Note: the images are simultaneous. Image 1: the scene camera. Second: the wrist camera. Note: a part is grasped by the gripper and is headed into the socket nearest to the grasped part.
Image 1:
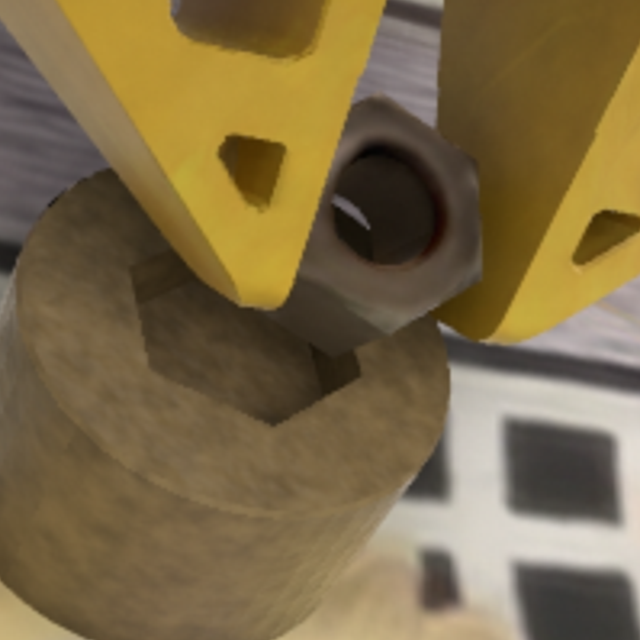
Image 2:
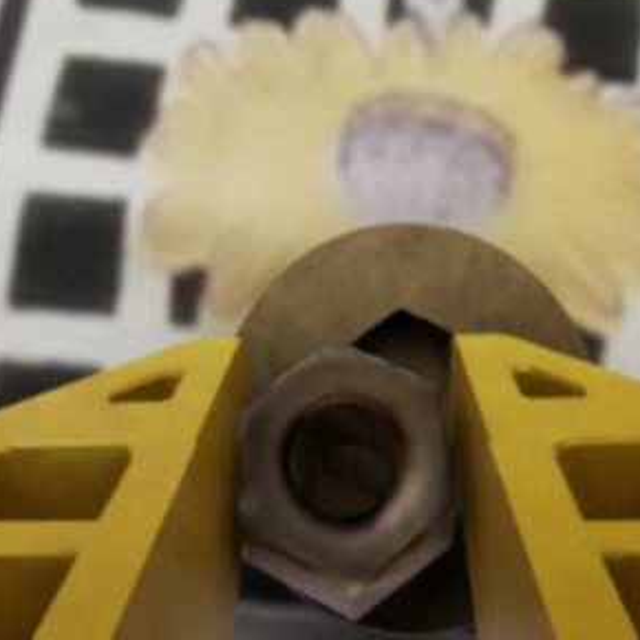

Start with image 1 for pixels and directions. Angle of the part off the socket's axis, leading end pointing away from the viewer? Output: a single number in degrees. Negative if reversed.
23

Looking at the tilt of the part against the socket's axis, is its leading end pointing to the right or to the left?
Left

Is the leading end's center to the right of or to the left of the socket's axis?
Right

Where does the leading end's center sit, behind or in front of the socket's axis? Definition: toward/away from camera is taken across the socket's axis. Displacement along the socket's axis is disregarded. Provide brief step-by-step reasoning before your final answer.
Leading end at (325,243), socket at (247,322)
Gap along the axis ≈ 5.1 mm
Pushed straight in, it lands at (305,279)
Its miss has a component of 65.7 px away from the viewer
Scale that way ≈ 7.91 px/mm
Offset = 65.7 / 7.91 = 8.3 mm
Answer: Behind
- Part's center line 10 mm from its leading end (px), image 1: (373,216)
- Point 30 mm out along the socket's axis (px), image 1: (379,81)
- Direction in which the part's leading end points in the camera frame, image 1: [-0.53, 0.17, 0.83]
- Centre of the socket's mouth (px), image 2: (409,420)
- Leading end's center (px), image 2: (347,495)
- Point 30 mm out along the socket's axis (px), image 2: (432,491)
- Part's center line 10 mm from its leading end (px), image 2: (344,465)
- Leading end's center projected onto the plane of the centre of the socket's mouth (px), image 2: (347,483)

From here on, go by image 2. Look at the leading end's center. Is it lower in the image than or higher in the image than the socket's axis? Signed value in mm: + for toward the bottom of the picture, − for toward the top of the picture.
5.9

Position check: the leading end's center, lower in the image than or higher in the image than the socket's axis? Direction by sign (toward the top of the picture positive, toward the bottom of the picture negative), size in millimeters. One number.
-5.9
